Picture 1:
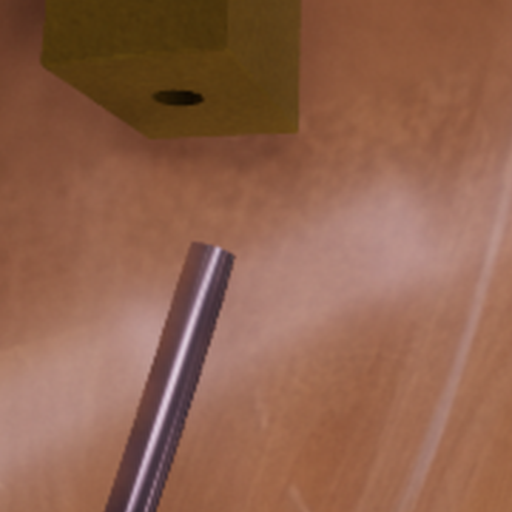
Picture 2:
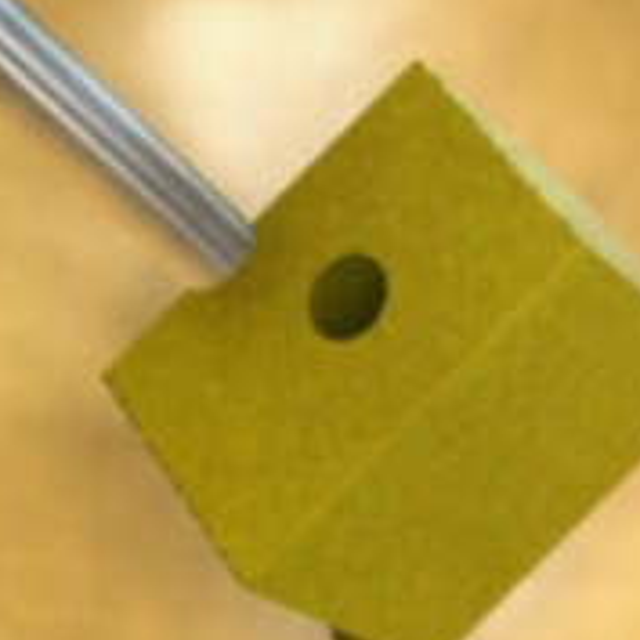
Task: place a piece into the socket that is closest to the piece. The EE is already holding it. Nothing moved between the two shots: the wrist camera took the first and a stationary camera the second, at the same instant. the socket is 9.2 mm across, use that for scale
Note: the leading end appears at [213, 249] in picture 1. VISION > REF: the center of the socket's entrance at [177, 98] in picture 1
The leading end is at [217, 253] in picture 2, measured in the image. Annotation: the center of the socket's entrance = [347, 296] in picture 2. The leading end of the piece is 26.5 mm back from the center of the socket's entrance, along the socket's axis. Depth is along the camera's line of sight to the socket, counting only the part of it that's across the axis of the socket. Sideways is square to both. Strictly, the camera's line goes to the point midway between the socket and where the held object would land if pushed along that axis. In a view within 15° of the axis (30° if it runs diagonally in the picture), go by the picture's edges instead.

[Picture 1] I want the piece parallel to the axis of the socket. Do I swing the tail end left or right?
right

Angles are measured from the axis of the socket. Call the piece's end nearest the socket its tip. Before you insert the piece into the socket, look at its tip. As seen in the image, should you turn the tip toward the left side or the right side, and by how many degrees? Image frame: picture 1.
The left side, 14 degrees

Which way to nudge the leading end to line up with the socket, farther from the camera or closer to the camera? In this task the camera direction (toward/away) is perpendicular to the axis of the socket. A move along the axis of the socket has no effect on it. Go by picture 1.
farther

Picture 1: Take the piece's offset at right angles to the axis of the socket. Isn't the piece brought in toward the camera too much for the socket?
Yes

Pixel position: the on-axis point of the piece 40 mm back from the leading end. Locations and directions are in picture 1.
[141, 479]

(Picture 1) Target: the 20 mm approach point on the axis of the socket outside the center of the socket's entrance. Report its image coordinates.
[171, 210]

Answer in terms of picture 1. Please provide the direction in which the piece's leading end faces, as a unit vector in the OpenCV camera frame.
[0.30, -0.95, 0.05]

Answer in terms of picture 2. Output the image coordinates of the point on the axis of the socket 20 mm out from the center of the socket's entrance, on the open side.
[230, 221]

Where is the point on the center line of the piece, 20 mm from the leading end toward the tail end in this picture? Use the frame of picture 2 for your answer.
[68, 117]

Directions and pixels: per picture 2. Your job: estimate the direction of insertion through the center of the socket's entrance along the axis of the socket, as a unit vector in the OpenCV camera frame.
[0.42, 0.39, 0.82]

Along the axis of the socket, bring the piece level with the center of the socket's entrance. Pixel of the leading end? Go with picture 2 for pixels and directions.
[377, 353]

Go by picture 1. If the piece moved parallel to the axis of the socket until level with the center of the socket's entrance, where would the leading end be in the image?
[220, 97]

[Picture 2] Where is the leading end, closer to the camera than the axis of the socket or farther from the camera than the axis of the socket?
closer

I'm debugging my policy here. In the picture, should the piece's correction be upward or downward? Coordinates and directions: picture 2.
Upward

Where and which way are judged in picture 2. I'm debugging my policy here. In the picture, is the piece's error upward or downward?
Downward
